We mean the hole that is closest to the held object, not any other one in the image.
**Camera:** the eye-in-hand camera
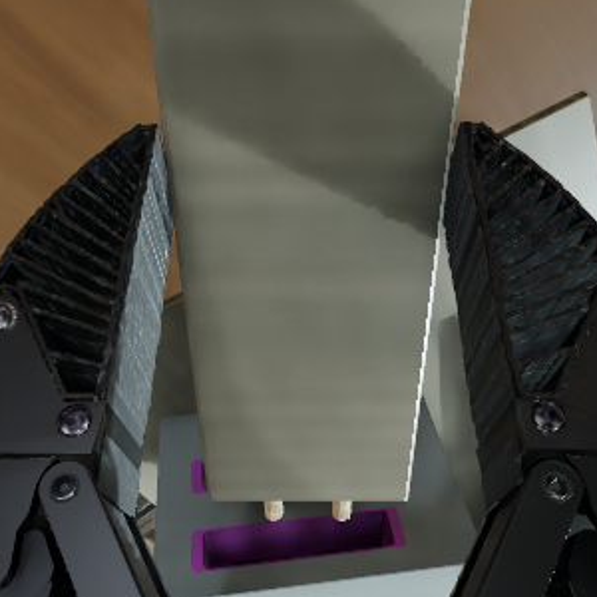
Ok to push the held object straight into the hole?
Not yet. Tilt the held object's tail end 7 degrees toward the camera, pivoting on its leading end. Turn it 8 degrees counterclockwise, as seen from its tail end. Move the held object 0.003 m left. Then push it straight in.
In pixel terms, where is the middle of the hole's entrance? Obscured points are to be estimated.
(298, 538)
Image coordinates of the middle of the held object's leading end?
(307, 514)
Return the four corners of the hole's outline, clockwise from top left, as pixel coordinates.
(202, 531), (386, 509), (396, 545), (202, 569)
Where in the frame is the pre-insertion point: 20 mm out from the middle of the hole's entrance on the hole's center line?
(297, 503)
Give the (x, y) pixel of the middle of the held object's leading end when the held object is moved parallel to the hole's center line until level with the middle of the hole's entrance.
(307, 537)
